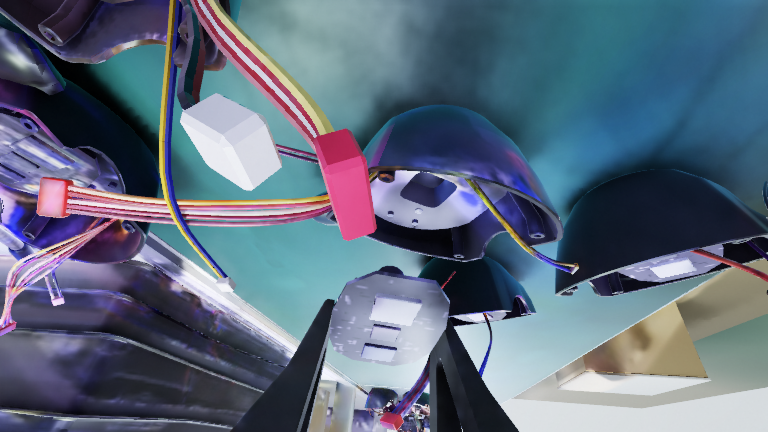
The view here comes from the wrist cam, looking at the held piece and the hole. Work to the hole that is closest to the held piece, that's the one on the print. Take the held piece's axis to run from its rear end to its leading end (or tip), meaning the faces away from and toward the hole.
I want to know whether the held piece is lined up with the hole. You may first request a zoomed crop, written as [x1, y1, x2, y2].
[290, 100, 530, 340]
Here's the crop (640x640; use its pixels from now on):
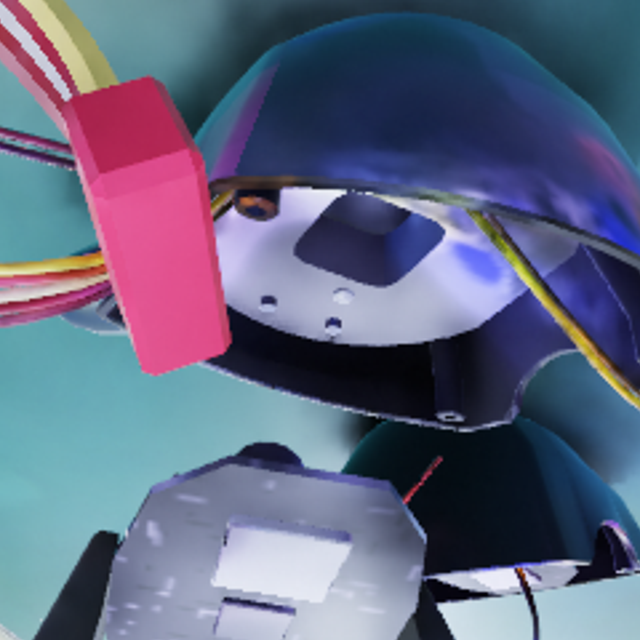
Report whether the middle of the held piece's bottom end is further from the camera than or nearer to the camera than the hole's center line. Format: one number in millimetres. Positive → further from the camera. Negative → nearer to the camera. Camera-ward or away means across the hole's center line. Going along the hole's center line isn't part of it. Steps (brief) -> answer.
Leading end at (267, 461), hole at (367, 242)
Gap along the axis ≈ 36.0 mm
Pushed straight in, it lands at (281, 278)
Its miss has a component of 39.6 px further from the camera
Scale that way ≈ 3.5 px/mm
Offset = 39.6 / 3.5 = 11.3 mm
=> 11.3
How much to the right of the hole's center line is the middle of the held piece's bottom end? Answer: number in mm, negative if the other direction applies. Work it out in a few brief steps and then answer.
Leading end at (267, 461), hole at (367, 242)
Gap along the axis ≈ 36.0 mm
Pushed straight in, it lands at (281, 278)
Its miss has a component of 84.6 px to the left
Scale that way ≈ 5.71 px/mm
Offset = 84.6 / 5.71 = 14.8 mm
=> -14.8
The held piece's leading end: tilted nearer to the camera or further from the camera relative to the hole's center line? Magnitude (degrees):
Further, 12°
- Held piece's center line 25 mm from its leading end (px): (257, 609)
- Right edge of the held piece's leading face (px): (305, 462)
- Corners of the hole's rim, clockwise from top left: (345, 184), (456, 228), (386, 292), (284, 255)
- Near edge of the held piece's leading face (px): (266, 437)
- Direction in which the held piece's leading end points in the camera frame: [0.07, -0.69, 0.72]
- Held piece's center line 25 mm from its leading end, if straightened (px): (254, 623)
